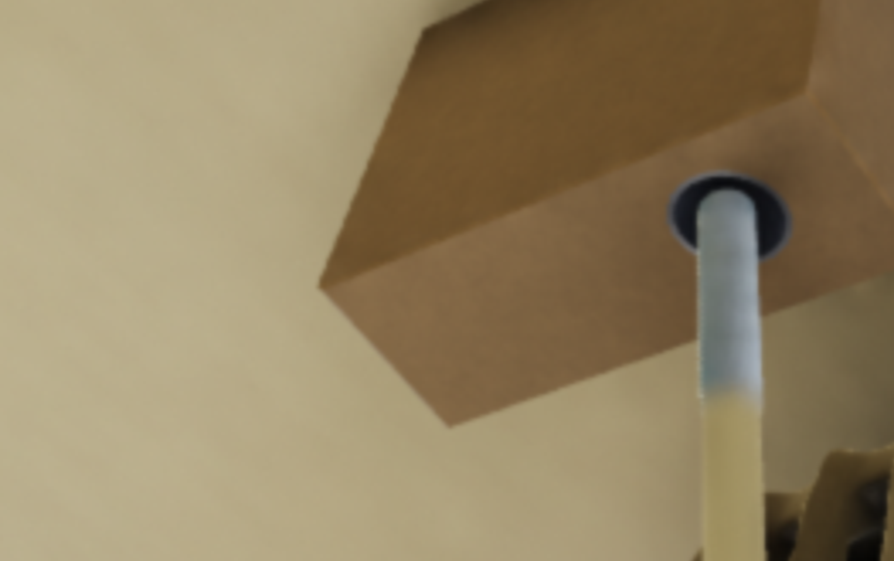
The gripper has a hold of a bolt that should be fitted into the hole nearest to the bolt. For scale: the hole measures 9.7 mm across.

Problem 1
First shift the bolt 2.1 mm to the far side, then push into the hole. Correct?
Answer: No. Swing the bolt's tail end 7° left and 6° to the far side, pivoting on its leading end. Then make that move, and guide it straight in.
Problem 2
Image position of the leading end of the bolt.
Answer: [726, 206]
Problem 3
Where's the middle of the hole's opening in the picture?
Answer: [729, 219]
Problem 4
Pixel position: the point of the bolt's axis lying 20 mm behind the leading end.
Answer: [730, 369]
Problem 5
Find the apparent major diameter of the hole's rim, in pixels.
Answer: 114
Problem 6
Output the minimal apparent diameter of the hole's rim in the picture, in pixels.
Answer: 84
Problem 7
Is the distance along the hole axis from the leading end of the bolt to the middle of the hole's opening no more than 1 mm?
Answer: Yes
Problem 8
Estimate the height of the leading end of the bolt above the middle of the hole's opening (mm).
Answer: 0.8
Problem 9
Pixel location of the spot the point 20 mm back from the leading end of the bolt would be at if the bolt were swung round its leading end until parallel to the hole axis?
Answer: [693, 382]
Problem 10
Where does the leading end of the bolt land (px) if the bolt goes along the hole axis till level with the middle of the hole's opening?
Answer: [727, 200]
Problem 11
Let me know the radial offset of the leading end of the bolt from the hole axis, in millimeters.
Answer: 2.1
